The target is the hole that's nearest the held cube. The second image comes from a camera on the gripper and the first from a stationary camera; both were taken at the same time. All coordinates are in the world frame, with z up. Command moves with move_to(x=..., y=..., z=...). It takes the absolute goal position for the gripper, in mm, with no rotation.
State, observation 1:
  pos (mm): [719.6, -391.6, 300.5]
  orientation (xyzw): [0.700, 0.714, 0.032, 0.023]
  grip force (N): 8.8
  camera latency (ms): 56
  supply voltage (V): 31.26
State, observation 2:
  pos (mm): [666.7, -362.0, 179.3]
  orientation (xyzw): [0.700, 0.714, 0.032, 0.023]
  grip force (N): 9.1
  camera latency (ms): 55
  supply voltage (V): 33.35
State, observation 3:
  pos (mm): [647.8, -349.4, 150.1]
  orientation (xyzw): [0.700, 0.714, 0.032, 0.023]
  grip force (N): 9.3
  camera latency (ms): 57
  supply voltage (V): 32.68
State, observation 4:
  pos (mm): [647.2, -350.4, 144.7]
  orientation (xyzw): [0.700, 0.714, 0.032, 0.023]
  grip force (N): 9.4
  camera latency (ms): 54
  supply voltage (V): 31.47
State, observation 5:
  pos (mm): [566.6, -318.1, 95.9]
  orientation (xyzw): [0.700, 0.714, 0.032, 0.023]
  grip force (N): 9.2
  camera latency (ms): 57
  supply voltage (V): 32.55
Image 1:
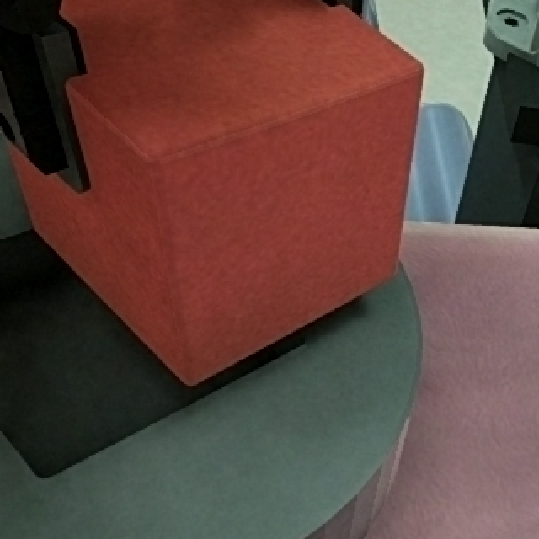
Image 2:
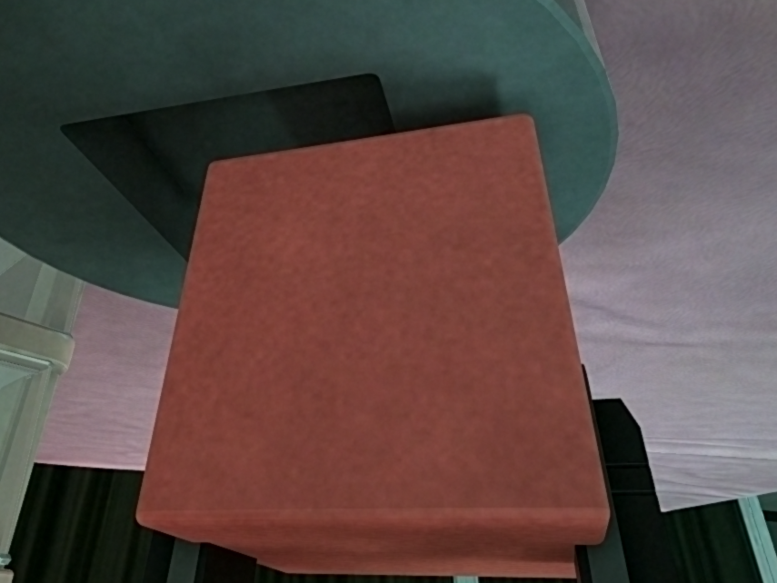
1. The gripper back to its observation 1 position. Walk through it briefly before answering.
Now at [566.6, -318.1, 95.9]
Move by [153.0, -73.5, 204.6]
x: 566.6 + 153.0 = 719.6
y: -318.1 - 73.5 = -391.6
z: 95.9 + 204.6 = 300.5
Final answer: move_to(x=719.6, y=-391.6, z=300.5)
